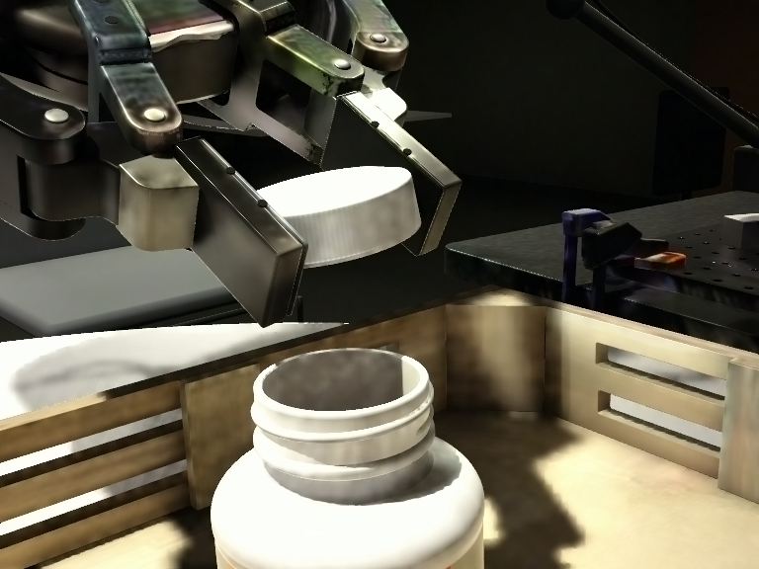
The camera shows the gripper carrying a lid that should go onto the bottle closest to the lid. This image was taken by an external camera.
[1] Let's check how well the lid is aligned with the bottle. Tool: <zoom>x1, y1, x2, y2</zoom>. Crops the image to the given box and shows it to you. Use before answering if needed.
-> <zoom>90, 110, 470, 490</zoom>
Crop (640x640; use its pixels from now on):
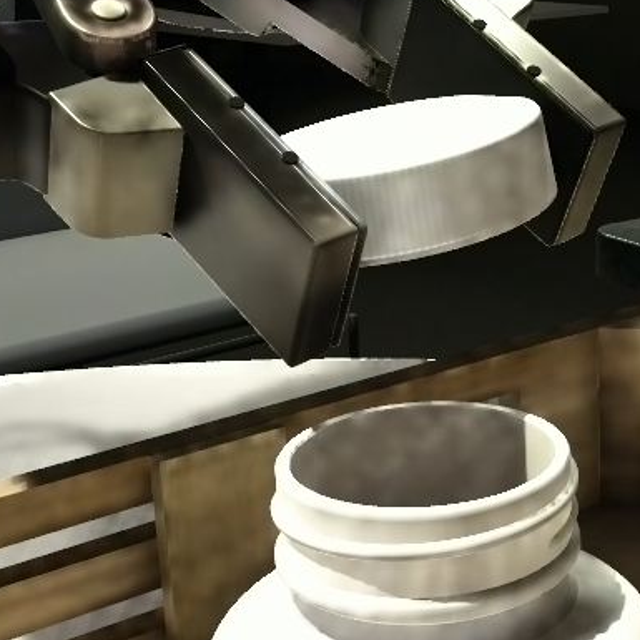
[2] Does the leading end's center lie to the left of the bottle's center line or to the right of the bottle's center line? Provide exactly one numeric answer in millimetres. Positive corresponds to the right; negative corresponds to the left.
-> -1
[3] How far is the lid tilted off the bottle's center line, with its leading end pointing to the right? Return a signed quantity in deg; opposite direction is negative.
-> 8.6
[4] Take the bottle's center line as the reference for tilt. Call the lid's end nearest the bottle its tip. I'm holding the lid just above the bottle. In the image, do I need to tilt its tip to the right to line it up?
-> No
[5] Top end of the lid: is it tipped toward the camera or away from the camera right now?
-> toward
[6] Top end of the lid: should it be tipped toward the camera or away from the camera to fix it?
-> away
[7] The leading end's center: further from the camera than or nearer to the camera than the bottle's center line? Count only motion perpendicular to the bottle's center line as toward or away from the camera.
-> further
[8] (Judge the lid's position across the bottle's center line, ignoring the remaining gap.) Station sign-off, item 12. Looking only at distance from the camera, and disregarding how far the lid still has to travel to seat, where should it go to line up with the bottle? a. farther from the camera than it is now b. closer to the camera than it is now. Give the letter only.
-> b
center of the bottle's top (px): (422, 450)
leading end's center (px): (406, 217)
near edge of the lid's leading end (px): (409, 260)
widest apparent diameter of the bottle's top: 297 px
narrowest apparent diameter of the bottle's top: 110 px
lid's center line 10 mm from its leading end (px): (391, 143)
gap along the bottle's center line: 22 mm
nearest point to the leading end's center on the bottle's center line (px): (414, 268)
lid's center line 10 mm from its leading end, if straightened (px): (403, 141)
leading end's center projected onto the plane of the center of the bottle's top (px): (414, 377)
